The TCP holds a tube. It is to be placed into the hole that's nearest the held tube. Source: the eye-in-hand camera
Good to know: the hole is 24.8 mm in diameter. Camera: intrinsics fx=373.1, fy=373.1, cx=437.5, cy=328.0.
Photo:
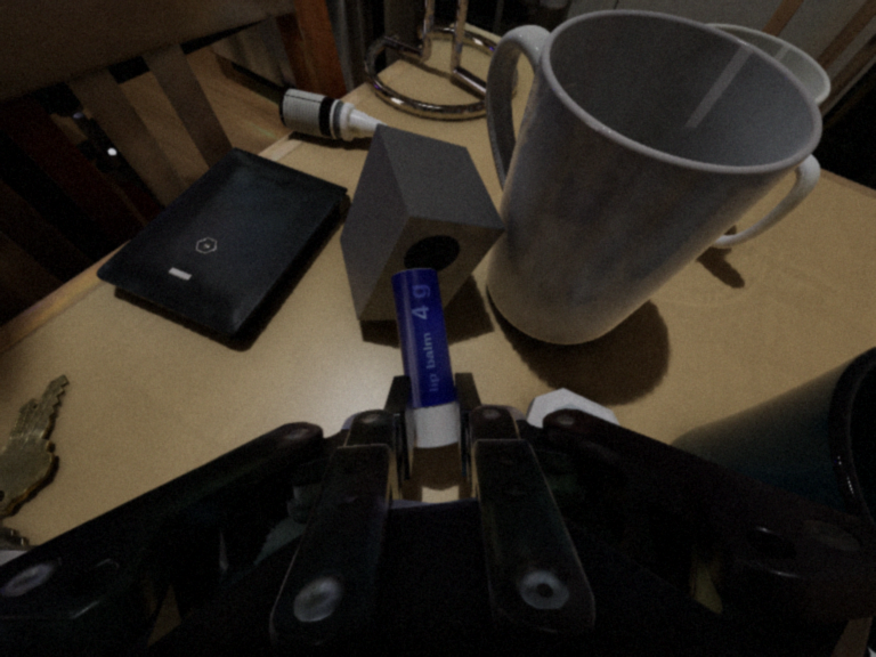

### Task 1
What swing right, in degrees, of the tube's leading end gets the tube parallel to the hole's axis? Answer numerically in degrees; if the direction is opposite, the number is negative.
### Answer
-9.9
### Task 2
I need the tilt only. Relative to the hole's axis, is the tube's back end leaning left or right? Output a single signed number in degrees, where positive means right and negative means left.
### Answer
-9.9
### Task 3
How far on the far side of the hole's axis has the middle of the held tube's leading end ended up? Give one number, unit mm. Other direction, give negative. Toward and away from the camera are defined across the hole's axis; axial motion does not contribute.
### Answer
-5
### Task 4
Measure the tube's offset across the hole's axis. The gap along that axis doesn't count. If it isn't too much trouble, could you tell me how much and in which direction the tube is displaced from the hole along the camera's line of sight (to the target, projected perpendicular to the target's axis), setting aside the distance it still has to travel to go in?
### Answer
5 mm toward the camera
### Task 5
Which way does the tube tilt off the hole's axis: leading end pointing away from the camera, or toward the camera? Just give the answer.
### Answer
toward
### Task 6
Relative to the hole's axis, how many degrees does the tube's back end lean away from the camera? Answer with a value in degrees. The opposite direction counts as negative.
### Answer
19.5
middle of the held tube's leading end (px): (413,274)
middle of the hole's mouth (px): (432,256)
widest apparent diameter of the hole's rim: 58 px
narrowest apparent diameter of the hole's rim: 35 px
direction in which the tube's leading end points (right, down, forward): [-0.15, -0.98, 0.11]
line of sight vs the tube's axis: 75.1°
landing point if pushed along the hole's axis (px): (408,256)
